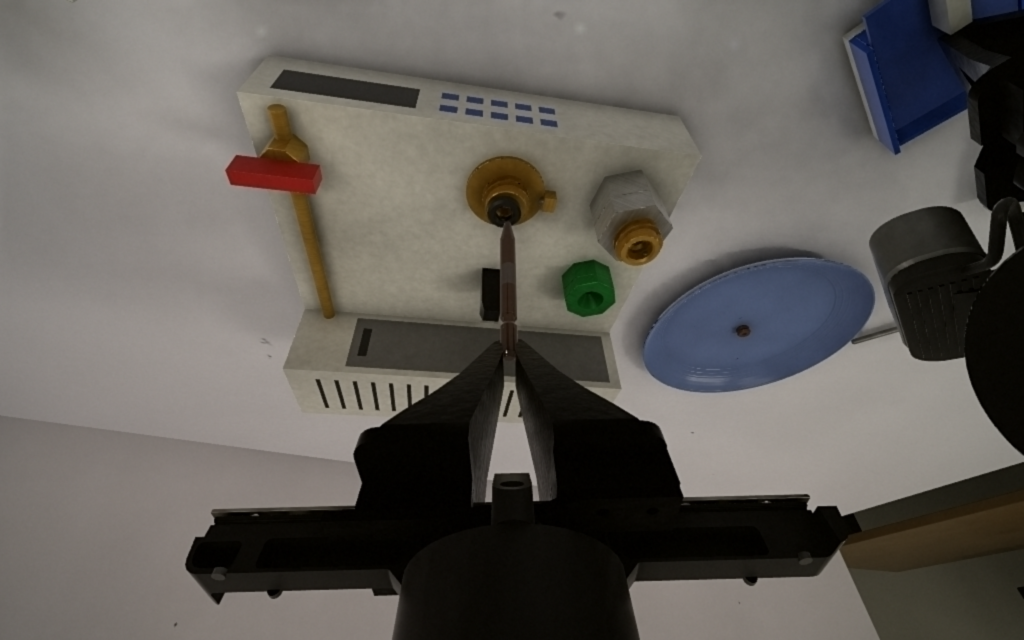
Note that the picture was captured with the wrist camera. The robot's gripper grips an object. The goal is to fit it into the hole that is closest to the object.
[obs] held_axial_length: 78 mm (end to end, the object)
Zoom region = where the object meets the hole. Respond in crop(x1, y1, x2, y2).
crop(480, 190, 580, 290)
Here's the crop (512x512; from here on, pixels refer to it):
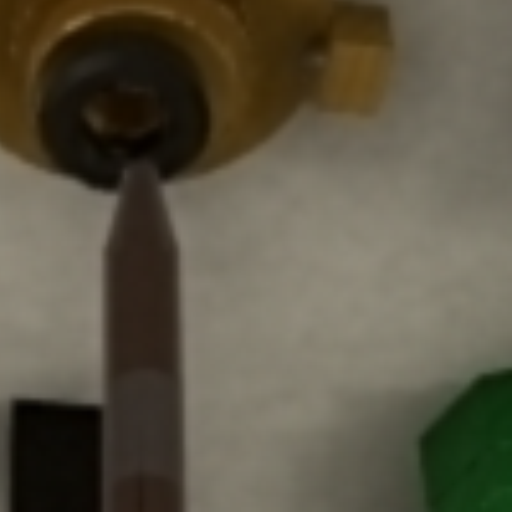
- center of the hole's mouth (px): (124, 131)
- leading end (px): (140, 172)
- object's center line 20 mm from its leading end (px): (142, 326)
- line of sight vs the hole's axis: 37°
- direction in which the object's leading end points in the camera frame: [-0.01, -0.86, 0.52]
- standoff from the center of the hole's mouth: 6.5 mm
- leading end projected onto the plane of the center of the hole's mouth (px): (139, 133)
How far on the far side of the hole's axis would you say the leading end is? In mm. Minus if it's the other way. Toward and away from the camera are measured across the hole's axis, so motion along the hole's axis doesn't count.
0.3
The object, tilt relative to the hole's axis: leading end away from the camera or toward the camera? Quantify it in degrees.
9° toward
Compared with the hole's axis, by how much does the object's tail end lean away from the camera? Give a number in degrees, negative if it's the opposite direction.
9
